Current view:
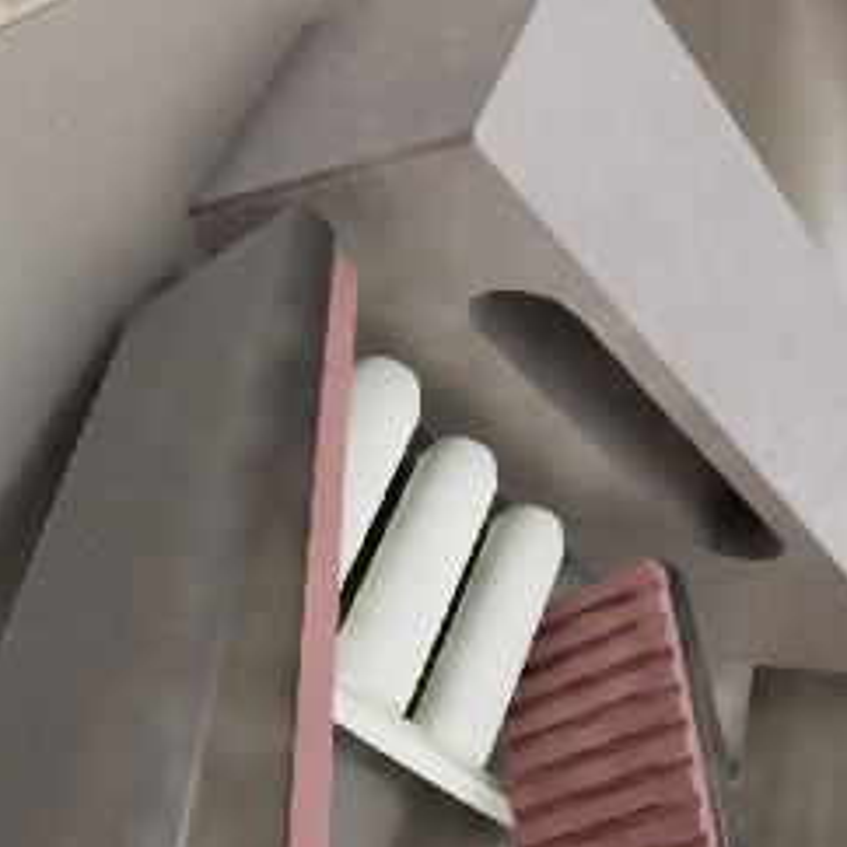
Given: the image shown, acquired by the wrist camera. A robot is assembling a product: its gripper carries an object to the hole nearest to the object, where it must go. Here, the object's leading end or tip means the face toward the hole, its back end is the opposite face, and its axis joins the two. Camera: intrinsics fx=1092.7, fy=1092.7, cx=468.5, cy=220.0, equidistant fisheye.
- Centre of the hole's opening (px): (645, 447)
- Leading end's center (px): (429, 415)
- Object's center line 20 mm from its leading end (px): (350, 588)
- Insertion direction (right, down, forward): [0.36, -0.76, 0.54]
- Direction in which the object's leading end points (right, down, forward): [0.34, -0.70, 0.62]
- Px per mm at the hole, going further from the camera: 4.6
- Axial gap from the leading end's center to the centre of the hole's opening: 2 mm
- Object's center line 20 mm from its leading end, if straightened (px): (349, 593)
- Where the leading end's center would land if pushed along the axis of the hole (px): (438, 395)
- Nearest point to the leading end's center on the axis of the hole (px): (638, 469)

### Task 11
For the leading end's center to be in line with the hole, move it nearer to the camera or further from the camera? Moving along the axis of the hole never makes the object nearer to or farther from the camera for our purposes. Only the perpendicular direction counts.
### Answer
Nearer

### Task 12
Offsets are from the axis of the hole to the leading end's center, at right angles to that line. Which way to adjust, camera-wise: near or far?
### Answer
Near.

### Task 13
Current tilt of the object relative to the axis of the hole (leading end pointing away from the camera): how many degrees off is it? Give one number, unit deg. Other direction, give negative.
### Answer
6

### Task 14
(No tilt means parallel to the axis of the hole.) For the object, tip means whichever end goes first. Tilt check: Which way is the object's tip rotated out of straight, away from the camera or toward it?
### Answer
The tip is rotated 6° away from the camera.

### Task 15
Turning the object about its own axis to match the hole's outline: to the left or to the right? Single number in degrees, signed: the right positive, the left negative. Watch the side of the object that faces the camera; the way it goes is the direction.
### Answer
0

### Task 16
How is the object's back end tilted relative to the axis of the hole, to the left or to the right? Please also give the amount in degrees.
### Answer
0°
